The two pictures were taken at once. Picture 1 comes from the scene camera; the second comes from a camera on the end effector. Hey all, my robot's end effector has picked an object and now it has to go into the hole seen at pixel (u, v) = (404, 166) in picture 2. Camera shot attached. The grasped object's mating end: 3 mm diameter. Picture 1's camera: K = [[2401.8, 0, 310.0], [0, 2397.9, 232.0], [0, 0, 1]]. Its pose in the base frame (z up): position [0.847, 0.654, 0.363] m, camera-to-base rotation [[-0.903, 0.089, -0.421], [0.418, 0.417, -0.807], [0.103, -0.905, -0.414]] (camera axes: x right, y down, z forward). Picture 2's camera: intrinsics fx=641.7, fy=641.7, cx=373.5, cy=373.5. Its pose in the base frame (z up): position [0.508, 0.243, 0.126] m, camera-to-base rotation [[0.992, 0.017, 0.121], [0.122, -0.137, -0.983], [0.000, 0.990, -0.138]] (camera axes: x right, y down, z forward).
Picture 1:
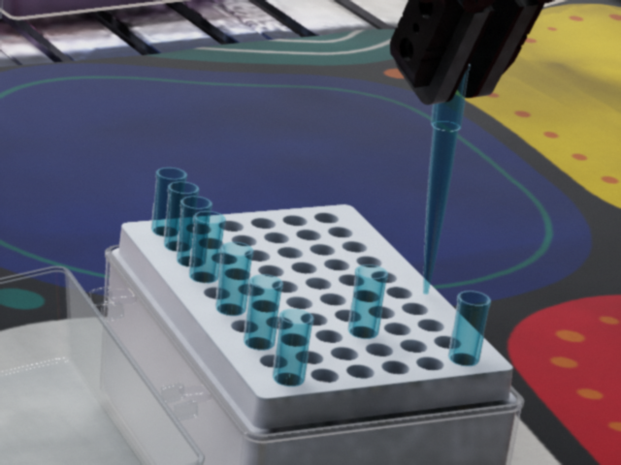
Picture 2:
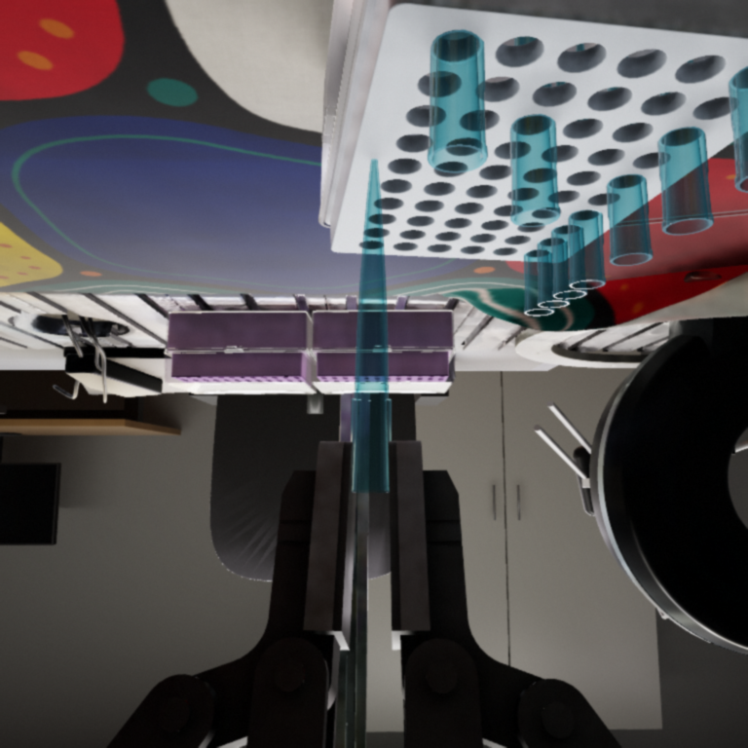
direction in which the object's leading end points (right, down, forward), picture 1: [-0.09, 0.92, 0.38]
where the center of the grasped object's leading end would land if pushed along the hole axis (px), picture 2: [374, 159]
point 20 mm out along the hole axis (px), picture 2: [405, 253]
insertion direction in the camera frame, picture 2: [0.00, -0.99, 0.14]

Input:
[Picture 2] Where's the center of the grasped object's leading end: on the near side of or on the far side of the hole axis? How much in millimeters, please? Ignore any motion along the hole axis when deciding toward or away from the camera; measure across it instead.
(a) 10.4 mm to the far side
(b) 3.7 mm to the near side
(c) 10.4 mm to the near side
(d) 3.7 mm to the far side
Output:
b

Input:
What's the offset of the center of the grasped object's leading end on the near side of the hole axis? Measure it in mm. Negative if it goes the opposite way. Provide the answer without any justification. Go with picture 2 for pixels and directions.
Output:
3.7
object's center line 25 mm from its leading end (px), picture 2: [373, 272]
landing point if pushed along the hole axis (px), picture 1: [425, 294]

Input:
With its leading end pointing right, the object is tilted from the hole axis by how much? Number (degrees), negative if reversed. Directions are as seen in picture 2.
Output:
1

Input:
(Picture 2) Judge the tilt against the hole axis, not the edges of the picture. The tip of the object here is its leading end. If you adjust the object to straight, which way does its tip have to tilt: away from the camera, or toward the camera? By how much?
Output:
Away from the camera, 2 degrees

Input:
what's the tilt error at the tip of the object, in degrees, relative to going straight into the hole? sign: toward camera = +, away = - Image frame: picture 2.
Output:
+2°
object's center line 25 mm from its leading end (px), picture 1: [435, 214]
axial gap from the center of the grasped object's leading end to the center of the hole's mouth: 0.2 mm
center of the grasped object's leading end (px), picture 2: [374, 160]
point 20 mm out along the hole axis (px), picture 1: [407, 230]
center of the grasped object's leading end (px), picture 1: [425, 293]

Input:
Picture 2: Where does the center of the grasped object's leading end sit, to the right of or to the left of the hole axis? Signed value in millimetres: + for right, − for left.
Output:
-6.7

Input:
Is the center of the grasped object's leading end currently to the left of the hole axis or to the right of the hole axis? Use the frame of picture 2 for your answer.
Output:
left
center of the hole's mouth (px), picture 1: [399, 292]
